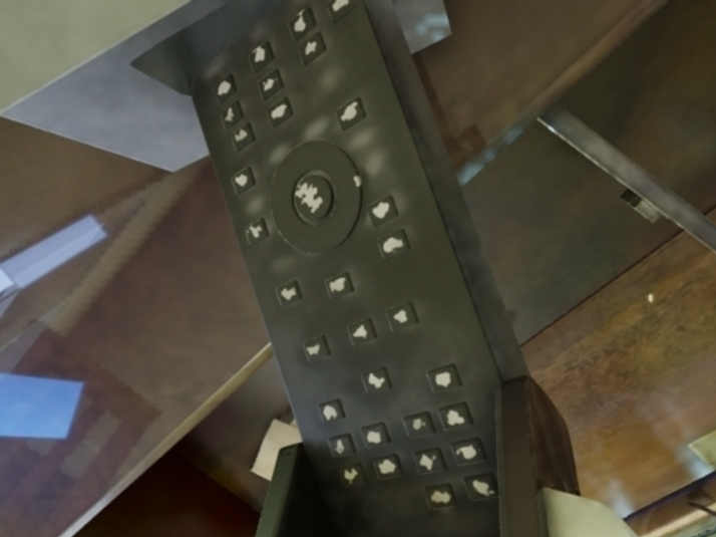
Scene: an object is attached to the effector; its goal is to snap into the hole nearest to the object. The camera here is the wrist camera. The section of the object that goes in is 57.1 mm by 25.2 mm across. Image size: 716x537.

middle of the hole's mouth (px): [252, 32]
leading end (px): [284, 36]
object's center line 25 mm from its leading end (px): [313, 120]
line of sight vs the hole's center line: 57°
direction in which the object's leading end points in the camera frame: [-0.33, -0.94, 0.10]
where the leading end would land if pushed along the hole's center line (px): [281, 28]
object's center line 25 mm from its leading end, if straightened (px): [313, 121]
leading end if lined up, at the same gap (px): [254, 40]
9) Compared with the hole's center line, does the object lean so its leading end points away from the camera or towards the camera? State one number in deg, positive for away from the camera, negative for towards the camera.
1
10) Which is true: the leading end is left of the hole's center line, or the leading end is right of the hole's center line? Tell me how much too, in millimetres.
7.9 mm right
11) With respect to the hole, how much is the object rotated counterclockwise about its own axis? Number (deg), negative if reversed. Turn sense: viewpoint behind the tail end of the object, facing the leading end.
15
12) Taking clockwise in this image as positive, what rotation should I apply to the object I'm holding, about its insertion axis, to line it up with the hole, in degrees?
+15°
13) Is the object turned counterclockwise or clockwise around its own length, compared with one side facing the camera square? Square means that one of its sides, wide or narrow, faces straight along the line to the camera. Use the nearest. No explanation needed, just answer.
counterclockwise
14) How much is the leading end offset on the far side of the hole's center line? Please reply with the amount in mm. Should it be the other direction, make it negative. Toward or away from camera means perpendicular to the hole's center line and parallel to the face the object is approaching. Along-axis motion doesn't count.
2.5
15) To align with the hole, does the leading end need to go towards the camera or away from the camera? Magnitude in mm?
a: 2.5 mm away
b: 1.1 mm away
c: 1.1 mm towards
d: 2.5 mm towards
d
